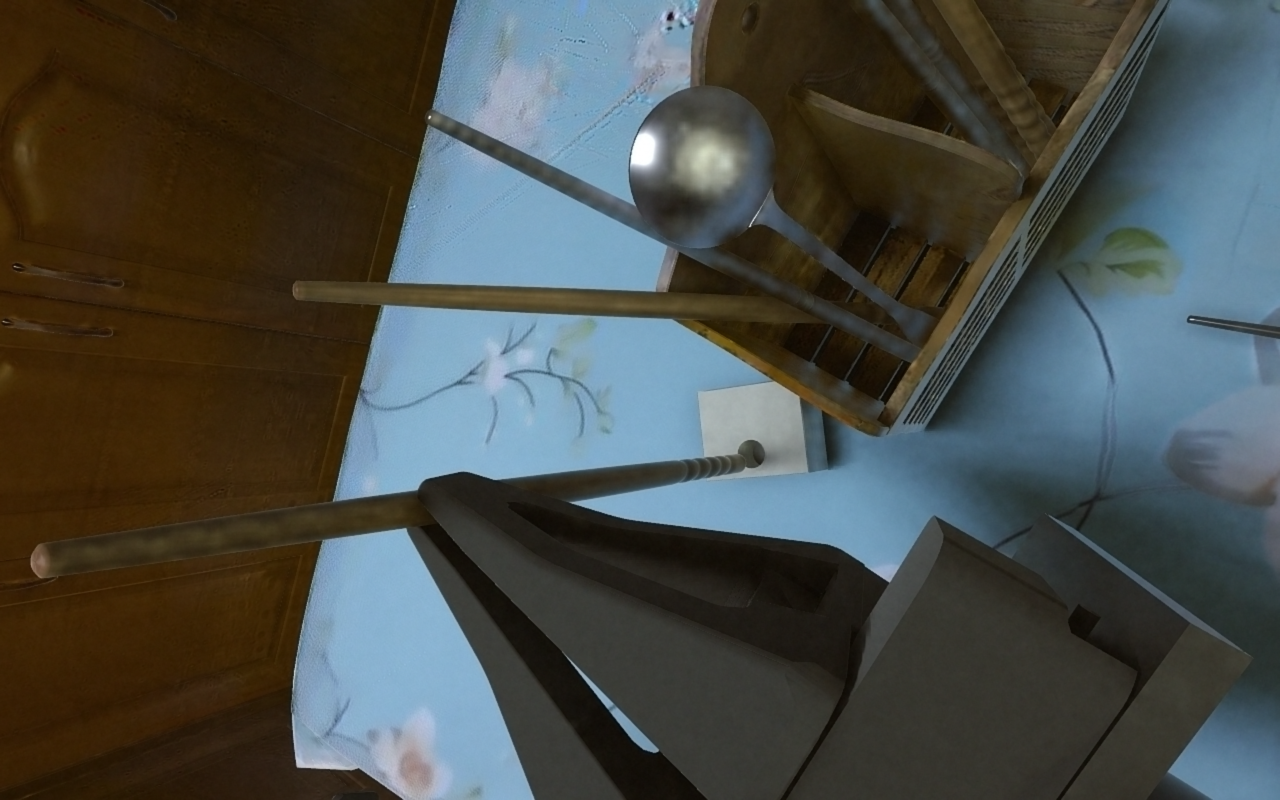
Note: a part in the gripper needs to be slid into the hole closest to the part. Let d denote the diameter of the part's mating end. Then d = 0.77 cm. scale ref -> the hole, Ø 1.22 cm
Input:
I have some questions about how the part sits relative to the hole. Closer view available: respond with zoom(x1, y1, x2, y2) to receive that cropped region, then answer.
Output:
zoom(690, 440, 790, 540)
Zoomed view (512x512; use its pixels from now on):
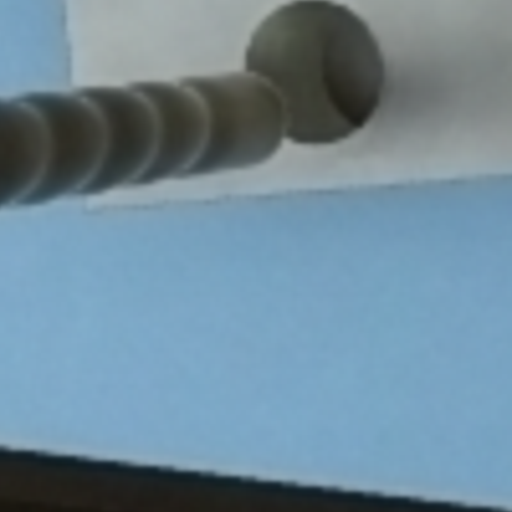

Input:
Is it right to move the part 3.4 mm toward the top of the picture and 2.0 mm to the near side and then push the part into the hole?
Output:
Yes. It's already straight, so go ahead.

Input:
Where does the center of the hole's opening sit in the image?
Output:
(313,72)

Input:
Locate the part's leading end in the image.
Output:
(245,119)

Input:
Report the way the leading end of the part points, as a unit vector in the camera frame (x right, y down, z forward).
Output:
[0.44, 0.04, 0.90]

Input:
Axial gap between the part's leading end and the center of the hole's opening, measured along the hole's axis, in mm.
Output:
12.2 mm

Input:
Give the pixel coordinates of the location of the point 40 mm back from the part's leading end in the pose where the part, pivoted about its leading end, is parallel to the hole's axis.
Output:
(55,138)

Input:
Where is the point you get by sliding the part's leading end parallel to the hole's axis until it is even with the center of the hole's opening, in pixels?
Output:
(294,114)
